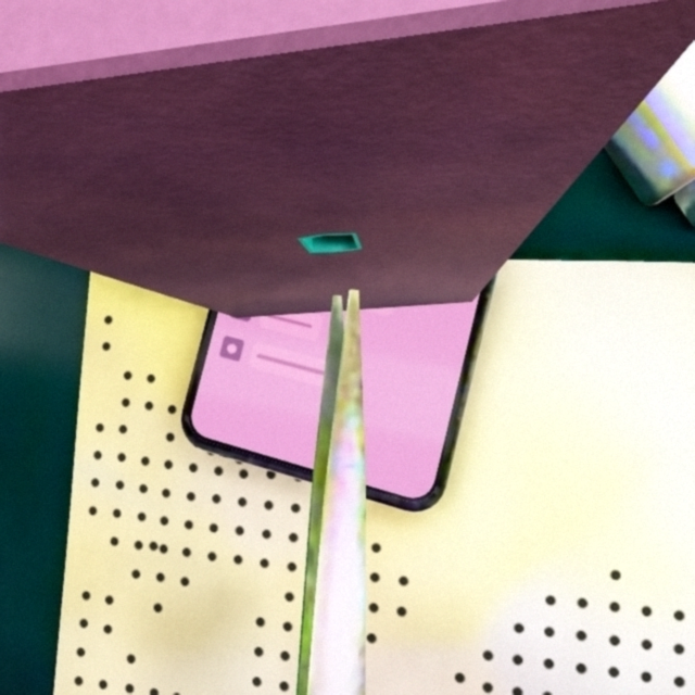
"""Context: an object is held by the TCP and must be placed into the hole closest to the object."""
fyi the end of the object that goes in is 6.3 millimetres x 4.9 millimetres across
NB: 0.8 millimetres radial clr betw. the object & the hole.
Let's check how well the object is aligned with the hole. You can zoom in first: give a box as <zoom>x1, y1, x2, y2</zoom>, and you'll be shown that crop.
<zoom>210, 130, 590, 510</zoom>
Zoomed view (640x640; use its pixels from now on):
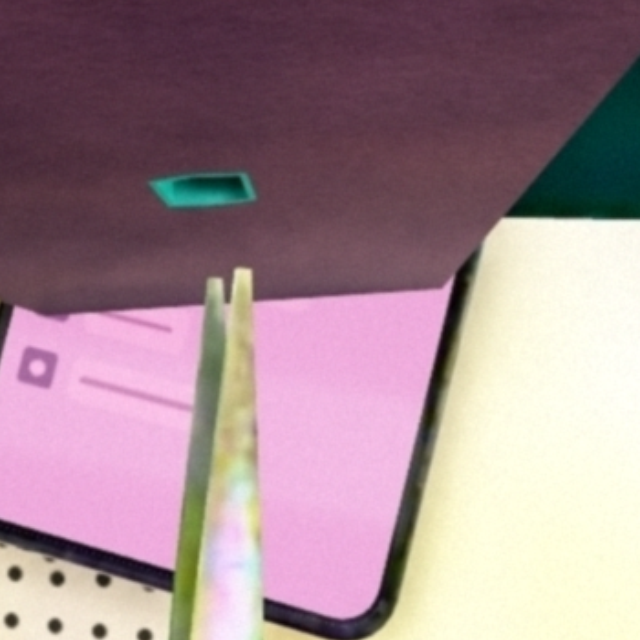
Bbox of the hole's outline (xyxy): [156, 176, 249, 204]
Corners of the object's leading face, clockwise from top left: (206, 276), (238, 266), (253, 268), (220, 278)
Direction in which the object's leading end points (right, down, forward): [0.04, -1.00, 0.07]
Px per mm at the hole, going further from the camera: 3.4

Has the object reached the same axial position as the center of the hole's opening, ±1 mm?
No
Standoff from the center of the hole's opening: 5.6 mm
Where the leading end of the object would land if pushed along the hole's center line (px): (225, 210)
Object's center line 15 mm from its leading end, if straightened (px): (237, 443)

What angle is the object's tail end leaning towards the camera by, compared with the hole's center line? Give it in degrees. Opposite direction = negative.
0

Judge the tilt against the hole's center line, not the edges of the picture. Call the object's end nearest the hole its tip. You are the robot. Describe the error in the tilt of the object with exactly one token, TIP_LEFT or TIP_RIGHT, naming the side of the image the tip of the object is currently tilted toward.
TIP_RIGHT

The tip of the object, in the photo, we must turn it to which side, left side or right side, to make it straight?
left

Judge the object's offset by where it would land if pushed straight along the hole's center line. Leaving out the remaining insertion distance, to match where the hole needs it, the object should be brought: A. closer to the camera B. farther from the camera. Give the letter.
A

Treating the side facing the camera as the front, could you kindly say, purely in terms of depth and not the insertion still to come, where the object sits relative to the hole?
Behind it

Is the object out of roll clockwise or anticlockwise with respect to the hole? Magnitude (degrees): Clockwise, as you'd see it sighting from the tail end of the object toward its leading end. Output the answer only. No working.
35° clockwise

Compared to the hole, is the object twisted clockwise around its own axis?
Yes

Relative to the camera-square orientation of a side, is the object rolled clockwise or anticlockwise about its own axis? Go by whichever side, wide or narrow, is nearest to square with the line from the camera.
Clockwise
